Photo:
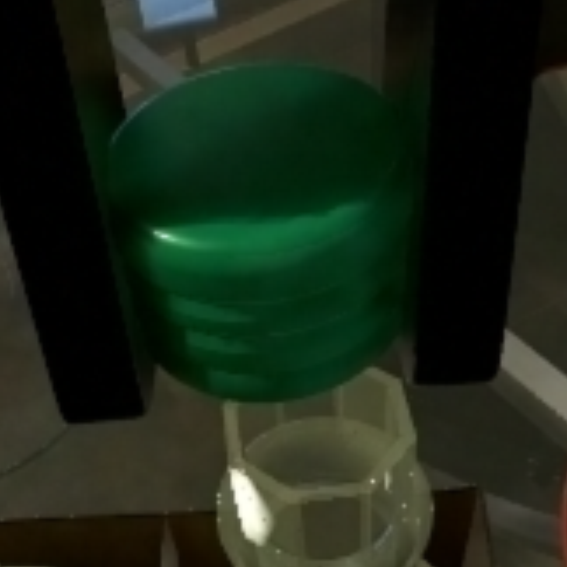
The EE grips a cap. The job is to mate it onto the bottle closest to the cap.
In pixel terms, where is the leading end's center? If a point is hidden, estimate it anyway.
(270, 301)
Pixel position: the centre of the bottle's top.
(316, 421)
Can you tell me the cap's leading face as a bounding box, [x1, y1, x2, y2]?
[138, 211, 408, 409]
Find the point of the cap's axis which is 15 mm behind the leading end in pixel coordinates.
(255, 169)
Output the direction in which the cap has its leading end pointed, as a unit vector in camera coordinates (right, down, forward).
[0.11, 0.59, 0.80]
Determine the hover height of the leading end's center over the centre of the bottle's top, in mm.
13 mm
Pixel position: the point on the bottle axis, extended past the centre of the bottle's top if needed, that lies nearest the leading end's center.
(309, 335)
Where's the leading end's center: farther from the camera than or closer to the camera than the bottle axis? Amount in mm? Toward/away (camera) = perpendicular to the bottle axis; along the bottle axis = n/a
farther, 5 mm
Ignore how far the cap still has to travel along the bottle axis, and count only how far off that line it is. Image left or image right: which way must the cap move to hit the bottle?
Image right
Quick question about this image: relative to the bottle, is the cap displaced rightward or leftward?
It's displaced leftward.
